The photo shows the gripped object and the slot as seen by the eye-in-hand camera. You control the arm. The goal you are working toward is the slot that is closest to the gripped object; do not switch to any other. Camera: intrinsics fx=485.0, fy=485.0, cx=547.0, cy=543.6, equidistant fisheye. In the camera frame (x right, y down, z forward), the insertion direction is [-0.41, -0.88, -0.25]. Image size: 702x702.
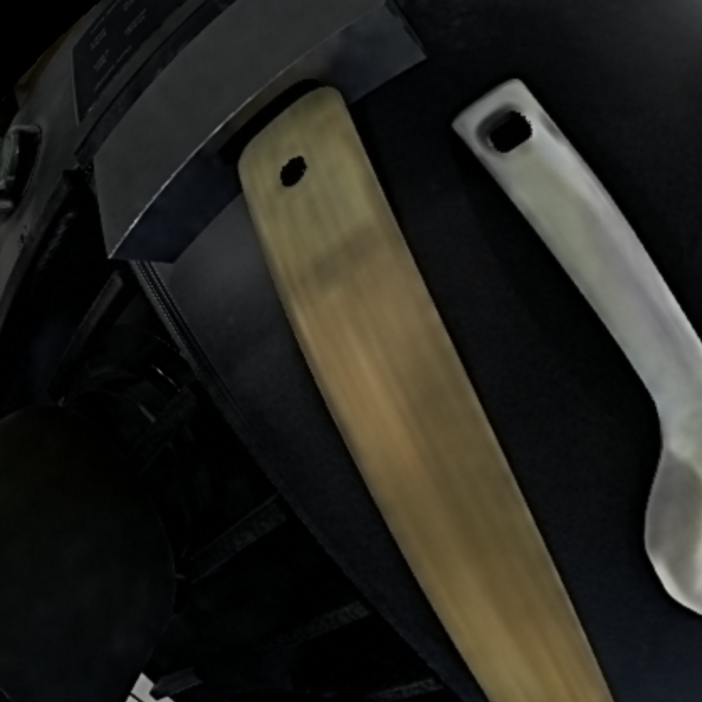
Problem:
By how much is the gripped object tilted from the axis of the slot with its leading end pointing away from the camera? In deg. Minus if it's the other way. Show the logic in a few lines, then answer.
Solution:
Leading end at (282, 122)
50 mm back along its center line: (358, 305)
If it were straight, that would be at (361, 311)
The difference has a component of 6.7 px nearer to the camera
At about 1.94 px/mm, that's 6.7 / 1.94 = 3.5 mm
Its back end leans asin(3.5 / 50) = 4° that way, so its leading end points further from the camera
=> +4
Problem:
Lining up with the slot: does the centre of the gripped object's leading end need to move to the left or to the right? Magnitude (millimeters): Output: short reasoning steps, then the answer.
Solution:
Leading end at (282, 122), slot at (264, 122)
Gap along the axis ≈ 2.4 mm
Pushed straight in, it lands at (280, 116)
Its miss has a component of 17.7 px to the right
Scale that way ≈ 4.98 px/mm
Offset = 17.7 / 4.98 = 3.6 mm
=> 3.6 mm left
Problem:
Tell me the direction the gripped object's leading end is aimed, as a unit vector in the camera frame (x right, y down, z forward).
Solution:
[-0.43, -0.89, -0.18]
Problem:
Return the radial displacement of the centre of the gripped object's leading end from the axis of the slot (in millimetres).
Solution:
3.6
